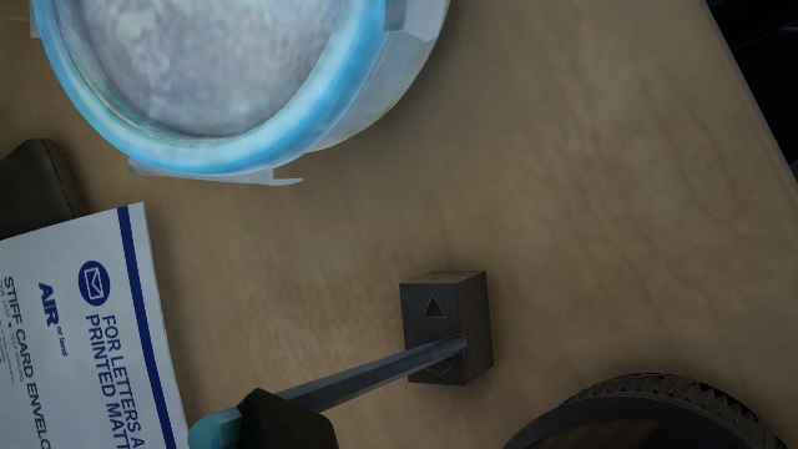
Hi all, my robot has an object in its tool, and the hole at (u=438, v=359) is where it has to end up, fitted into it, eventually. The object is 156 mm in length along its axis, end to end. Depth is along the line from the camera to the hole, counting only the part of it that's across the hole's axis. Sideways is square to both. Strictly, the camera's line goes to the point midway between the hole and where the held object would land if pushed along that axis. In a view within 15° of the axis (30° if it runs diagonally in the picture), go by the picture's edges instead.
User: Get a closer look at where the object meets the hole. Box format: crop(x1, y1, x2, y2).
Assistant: crop(400, 280, 530, 410)
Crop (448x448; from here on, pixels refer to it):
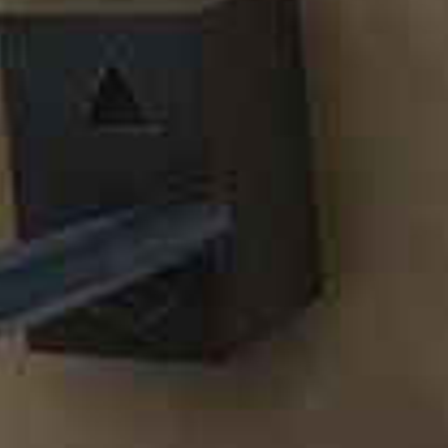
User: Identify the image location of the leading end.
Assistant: x=203, y=218
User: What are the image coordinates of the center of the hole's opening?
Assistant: x=131, y=275
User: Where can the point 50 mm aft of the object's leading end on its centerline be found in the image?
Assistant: x=38, y=280
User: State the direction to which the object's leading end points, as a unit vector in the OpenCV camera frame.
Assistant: [0.37, 0.04, 0.93]
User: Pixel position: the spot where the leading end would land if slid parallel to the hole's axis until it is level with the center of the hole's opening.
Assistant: x=207, y=215
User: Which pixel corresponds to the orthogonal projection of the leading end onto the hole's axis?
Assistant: x=127, y=277
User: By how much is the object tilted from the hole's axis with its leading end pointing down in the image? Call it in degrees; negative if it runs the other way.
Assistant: 3
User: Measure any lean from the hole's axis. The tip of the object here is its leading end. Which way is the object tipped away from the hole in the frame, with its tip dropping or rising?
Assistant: dropping
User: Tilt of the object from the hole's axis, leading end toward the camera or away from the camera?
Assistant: away
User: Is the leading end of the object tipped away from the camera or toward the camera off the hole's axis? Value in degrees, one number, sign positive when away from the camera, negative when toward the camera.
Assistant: 11
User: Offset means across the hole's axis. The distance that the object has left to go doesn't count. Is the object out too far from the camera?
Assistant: No
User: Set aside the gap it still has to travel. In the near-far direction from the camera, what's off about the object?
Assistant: It's too near the camera.
